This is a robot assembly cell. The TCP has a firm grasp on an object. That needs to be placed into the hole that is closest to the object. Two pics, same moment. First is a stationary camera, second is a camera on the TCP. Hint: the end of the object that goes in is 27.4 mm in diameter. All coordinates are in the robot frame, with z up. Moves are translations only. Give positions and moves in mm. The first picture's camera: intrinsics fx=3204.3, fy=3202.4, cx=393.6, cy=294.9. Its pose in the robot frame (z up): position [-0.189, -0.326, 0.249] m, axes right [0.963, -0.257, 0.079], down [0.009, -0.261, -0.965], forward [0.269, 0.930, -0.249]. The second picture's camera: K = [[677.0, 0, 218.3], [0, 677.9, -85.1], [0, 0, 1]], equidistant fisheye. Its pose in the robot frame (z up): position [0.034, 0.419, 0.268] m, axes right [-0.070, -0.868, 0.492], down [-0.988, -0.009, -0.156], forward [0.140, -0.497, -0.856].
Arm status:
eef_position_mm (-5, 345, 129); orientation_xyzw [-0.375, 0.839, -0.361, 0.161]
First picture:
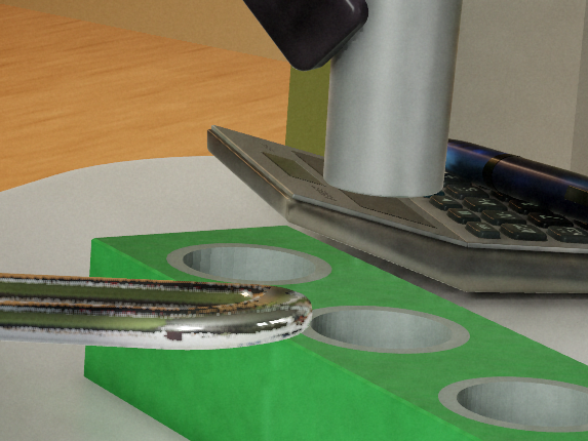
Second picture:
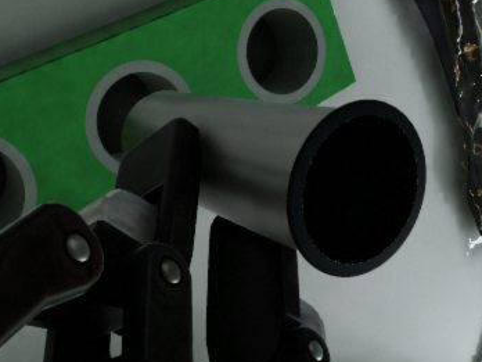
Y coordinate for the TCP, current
345 mm

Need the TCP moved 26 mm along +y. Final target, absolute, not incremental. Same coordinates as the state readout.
(-5, 371, 129)

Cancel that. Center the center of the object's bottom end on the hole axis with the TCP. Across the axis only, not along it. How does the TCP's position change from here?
(0, -7, 0)
